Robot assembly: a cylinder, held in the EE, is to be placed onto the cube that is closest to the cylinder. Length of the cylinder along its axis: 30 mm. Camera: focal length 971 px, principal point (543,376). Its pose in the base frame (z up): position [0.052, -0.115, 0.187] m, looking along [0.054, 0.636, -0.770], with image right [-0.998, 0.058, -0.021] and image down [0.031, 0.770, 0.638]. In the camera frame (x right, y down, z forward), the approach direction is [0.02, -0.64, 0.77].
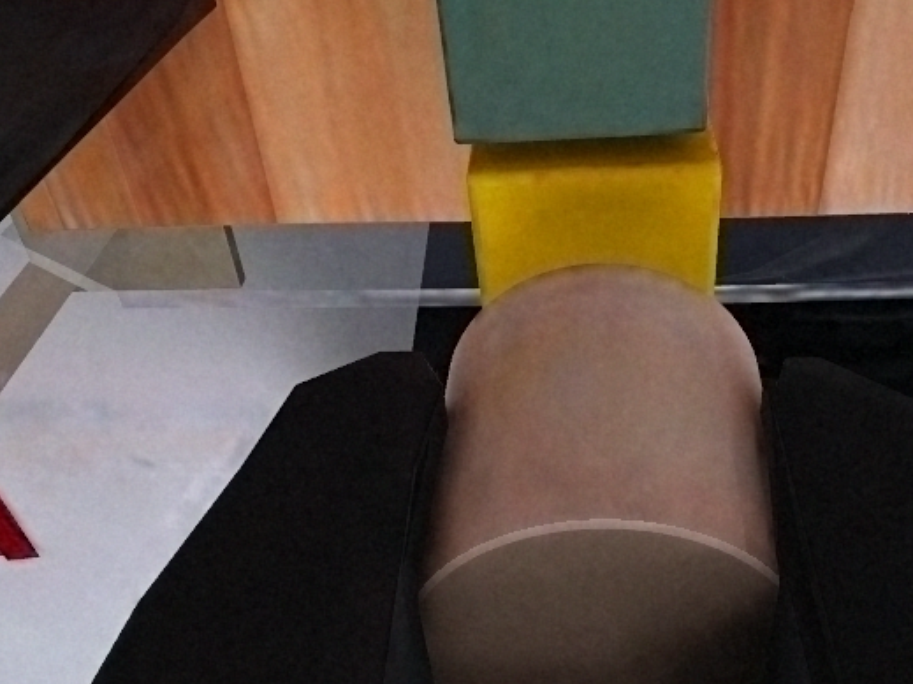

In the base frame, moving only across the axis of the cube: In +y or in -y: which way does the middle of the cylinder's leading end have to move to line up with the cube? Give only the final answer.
+y
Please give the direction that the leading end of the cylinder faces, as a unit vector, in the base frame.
[-0.02, 0.00, -1.00]
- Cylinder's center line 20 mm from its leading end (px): (603,550)
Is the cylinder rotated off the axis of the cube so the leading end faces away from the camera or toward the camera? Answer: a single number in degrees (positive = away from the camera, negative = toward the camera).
0
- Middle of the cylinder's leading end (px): (602,387)
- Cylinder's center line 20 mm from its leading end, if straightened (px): (608,549)
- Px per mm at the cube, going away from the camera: 6.8
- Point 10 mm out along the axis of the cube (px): (597,322)
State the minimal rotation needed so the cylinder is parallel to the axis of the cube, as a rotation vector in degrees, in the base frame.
[0, -1, 0]
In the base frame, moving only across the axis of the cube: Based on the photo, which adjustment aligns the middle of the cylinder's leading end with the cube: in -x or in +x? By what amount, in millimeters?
0.2 mm +x
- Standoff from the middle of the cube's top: 29.3 mm
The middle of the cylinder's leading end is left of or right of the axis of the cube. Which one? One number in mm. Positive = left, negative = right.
-0.2
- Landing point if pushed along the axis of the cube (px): (596,228)
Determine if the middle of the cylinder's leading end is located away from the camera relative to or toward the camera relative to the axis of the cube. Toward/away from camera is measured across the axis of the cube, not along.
Toward
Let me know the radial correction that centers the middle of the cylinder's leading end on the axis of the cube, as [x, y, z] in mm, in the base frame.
[0.2, 6.6, 0.0]
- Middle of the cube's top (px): (596,274)
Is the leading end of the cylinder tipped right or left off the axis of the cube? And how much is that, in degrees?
1 deg right
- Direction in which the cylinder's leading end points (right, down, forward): [0.04, -0.64, 0.77]
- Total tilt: 1 deg
